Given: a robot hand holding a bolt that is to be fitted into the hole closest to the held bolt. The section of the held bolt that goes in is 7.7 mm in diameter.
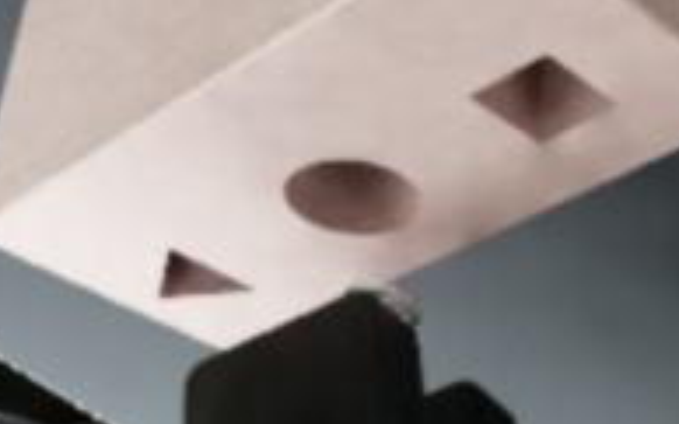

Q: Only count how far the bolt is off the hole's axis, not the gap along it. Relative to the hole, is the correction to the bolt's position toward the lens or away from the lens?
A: Toward the lens
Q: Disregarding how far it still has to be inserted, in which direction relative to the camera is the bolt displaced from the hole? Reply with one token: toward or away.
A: away
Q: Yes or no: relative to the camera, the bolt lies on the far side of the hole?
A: Yes
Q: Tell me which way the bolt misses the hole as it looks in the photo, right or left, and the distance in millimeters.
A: Right, 3.9 millimeters
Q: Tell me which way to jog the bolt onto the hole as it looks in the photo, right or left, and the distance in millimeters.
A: Left, 3.9 millimeters
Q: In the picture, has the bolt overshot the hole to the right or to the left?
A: It has overshot to the right.
